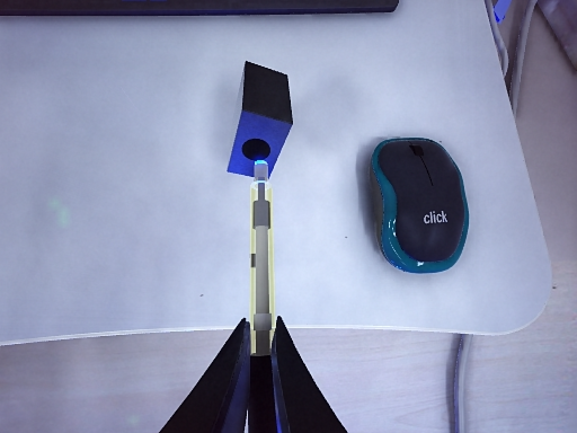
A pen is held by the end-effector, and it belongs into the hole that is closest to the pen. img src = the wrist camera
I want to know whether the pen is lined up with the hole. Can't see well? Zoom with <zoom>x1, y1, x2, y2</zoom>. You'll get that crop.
<zoom>220, 110, 340, 230</zoom>
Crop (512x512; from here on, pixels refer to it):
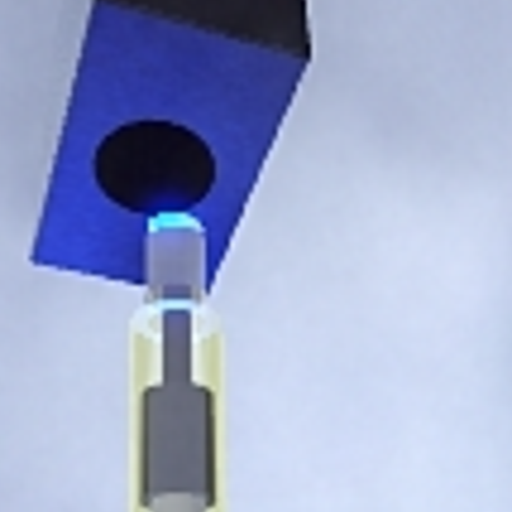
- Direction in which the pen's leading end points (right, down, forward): [-0.05, -0.93, 0.36]
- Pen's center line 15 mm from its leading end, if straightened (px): (175, 334)
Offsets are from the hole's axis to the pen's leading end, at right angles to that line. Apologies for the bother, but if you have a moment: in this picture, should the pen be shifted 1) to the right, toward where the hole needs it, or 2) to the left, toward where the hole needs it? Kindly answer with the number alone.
2
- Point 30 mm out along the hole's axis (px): (151, 381)
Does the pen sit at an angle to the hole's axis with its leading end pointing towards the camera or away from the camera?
Towards
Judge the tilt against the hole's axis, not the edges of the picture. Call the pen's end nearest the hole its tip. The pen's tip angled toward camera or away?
toward
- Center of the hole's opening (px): (154, 170)
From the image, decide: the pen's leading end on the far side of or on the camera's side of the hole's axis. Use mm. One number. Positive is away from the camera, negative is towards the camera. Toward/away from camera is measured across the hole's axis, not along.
+0.8
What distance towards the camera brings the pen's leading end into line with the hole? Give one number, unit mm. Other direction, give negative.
+0.8
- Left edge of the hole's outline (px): (92, 167)
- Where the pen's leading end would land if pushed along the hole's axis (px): (175, 176)
